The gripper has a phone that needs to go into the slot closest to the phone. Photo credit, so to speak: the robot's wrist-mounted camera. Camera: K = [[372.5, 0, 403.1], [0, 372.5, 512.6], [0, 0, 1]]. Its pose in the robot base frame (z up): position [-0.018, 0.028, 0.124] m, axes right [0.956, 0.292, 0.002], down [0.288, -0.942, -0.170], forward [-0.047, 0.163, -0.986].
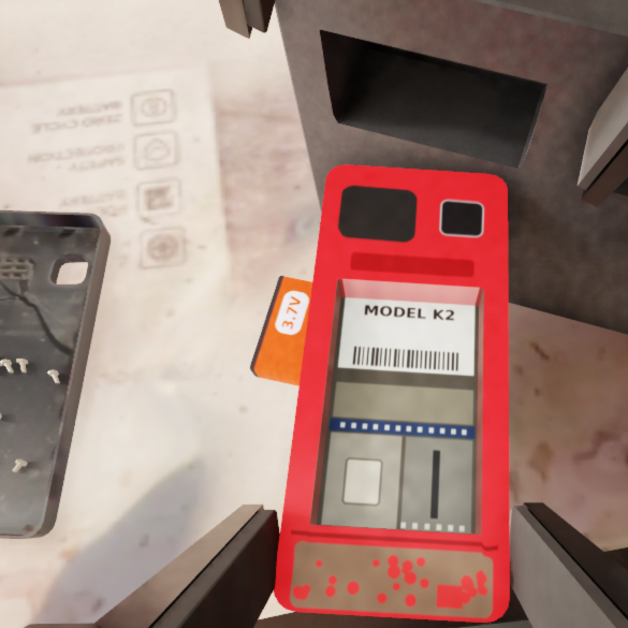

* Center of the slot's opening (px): (429, 105)
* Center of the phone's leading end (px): (416, 194)
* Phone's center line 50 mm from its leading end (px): (406, 353)
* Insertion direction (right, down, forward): [0.29, -0.94, 0.16]
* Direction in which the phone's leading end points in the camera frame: [0.06, -0.97, 0.22]
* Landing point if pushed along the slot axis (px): (423, 175)

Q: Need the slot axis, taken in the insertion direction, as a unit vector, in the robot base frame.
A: [0.00, 1.00, 0.00]

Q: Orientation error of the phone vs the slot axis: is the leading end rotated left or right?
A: Left

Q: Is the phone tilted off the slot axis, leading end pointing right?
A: No

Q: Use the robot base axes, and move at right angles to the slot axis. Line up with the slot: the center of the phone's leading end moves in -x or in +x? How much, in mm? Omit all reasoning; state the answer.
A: +x, 0.5 mm

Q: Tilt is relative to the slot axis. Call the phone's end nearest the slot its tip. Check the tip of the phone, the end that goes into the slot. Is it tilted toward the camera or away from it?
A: Away from it

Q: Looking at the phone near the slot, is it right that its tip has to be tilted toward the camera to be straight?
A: Yes

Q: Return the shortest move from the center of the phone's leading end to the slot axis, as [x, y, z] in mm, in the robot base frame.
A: [0.5, 0.0, 15.8]

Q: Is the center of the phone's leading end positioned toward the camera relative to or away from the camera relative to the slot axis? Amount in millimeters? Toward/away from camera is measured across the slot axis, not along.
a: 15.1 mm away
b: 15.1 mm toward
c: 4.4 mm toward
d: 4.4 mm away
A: a

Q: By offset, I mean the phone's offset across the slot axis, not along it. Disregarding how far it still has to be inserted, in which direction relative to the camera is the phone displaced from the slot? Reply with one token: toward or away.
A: away

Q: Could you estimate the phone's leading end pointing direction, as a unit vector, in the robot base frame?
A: [-0.24, 0.97, -0.05]
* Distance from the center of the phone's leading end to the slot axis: 15.8 mm
